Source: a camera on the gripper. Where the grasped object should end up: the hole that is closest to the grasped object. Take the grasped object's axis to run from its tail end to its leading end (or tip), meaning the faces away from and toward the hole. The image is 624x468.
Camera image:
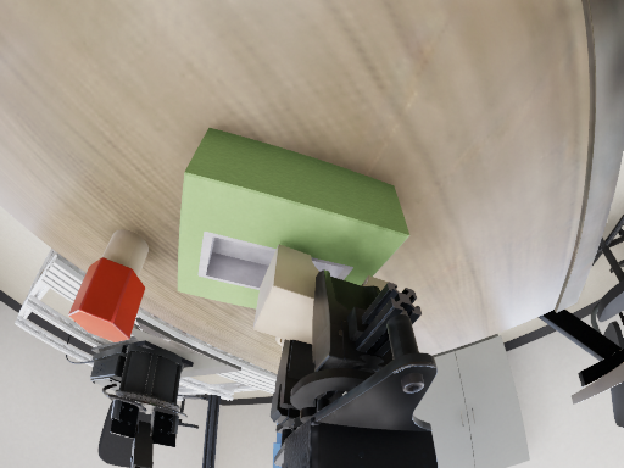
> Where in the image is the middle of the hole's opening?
(271, 272)

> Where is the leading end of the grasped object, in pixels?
(327, 286)

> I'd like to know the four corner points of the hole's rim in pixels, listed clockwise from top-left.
(212, 236), (344, 267), (318, 299), (205, 275)

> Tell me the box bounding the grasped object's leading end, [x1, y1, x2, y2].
[259, 243, 395, 319]

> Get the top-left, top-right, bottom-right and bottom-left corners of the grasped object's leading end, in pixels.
(278, 243), (395, 283), (367, 319), (259, 286)

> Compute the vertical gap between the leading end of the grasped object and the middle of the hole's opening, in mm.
9.8

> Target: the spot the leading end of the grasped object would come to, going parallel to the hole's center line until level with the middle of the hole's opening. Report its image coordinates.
(327, 270)

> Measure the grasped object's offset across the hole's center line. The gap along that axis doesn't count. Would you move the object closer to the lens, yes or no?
No

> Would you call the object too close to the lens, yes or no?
Yes

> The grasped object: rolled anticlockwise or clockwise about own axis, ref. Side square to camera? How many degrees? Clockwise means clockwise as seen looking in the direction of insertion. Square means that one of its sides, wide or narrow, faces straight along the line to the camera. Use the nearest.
26.6 degrees clockwise

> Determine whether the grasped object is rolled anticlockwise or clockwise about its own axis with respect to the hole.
Clockwise

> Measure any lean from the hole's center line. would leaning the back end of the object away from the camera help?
yes

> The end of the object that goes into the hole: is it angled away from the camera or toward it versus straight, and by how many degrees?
Away from the camera, 15.2°
